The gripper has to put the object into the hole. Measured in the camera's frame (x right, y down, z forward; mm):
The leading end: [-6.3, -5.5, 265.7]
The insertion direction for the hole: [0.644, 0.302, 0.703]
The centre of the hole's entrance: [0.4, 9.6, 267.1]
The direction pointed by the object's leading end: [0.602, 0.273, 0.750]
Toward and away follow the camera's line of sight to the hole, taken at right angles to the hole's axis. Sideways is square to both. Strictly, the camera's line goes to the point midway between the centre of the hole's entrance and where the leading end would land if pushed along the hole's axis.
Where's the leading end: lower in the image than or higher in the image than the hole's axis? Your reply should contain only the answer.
higher
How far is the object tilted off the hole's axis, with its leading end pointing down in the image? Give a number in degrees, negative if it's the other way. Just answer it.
-0.5
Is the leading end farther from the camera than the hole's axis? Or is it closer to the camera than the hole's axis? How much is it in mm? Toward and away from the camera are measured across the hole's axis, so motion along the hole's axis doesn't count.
farther, 7.6 mm
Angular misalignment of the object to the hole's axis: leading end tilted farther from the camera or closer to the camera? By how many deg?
farther, 3.9°
